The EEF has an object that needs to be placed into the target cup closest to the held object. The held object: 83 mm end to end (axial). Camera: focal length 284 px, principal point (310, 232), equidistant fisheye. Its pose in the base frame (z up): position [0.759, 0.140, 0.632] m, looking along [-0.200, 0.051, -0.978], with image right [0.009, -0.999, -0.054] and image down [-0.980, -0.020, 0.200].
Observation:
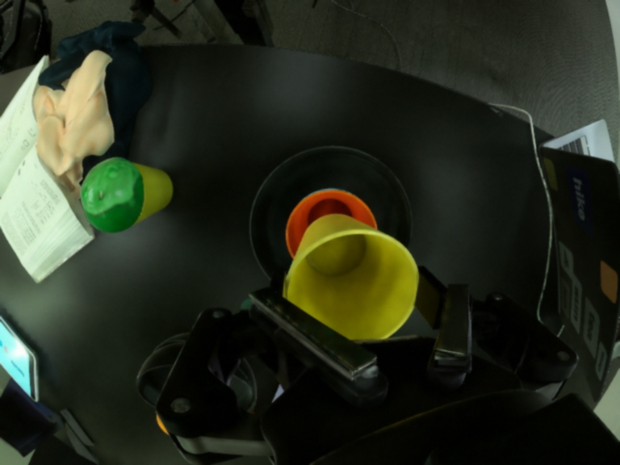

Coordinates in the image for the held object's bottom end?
(334, 246)
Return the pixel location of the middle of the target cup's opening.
(331, 236)
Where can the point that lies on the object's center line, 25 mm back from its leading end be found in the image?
(339, 257)
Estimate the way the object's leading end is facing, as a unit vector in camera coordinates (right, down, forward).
[-0.05, -0.30, 0.95]
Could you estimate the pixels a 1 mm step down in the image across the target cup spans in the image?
1.2
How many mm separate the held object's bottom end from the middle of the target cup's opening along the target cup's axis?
Hard to tell from nearly end-on: probably 1 to 26 mm. A look from the side would settle it.
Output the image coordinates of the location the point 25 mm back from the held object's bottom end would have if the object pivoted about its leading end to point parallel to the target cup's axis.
(335, 254)
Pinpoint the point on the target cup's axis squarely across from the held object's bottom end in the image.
(332, 238)
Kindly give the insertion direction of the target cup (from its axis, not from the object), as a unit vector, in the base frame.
[0.00, 0.00, -1.00]
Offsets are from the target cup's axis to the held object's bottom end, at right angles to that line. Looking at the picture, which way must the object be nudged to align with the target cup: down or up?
Up
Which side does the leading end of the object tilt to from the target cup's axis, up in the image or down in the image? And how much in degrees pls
up, 6°
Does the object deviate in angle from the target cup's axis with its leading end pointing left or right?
left
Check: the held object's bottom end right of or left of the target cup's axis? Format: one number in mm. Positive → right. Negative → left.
2
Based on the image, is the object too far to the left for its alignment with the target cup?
No
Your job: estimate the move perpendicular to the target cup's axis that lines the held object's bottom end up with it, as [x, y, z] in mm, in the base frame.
[6.3, 2.5, 0.0]
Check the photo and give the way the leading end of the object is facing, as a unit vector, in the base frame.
[0.10, 0.10, -0.99]
